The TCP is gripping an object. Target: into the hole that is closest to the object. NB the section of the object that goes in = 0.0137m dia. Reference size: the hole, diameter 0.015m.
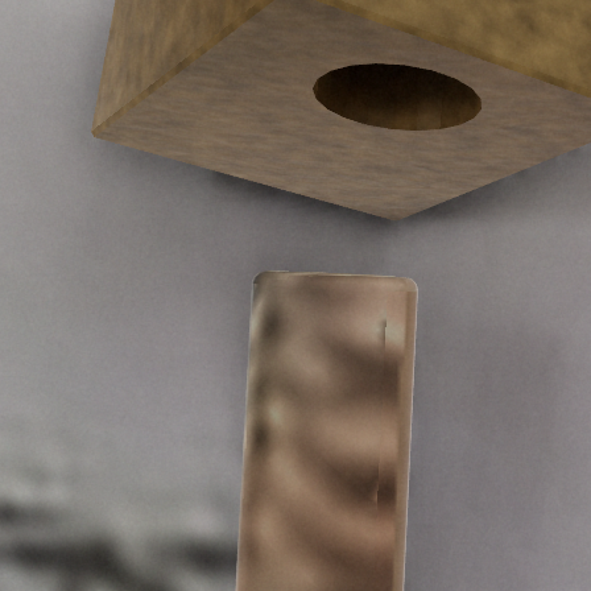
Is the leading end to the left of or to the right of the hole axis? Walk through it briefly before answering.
Leading end at (335, 274), hole at (397, 99)
Gap along the axis ≈ 17.5 mm
Pushed straight in, it lands at (358, 81)
Its miss has a component of 40.6 px left
Scale that way ≈ 11.32 px/mm
Offset = 40.6 / 11.32 = 3.6 mm
Answer: left

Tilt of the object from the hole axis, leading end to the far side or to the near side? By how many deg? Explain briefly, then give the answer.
If it were straight, the object would be seen about 75° from end-on
It's seen about 91° from end-on
Its back end leans 91 - 75 = 16° to the far side, so its leading end points to the near side
Answer: 16 degrees to the near side

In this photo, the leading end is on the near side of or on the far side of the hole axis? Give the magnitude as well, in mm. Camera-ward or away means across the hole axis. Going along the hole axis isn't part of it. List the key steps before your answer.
Leading end at (335, 274), hole at (397, 99)
Gap along the axis ≈ 17.5 mm
Pushed straight in, it lands at (358, 81)
Its miss has a component of 12.7 px to the near side
Scale that way ≈ 4.38 px/mm
Offset = 12.7 / 4.38 = 2.9 mm
Answer: 2.9 mm to the near side
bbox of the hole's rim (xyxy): [314, 64, 481, 130]
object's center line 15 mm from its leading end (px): (326, 456)
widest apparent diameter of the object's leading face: 166 px
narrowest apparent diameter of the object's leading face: 3 px
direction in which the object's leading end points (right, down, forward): [0.05, -1.00, 0.06]
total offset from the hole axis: 4.6 mm
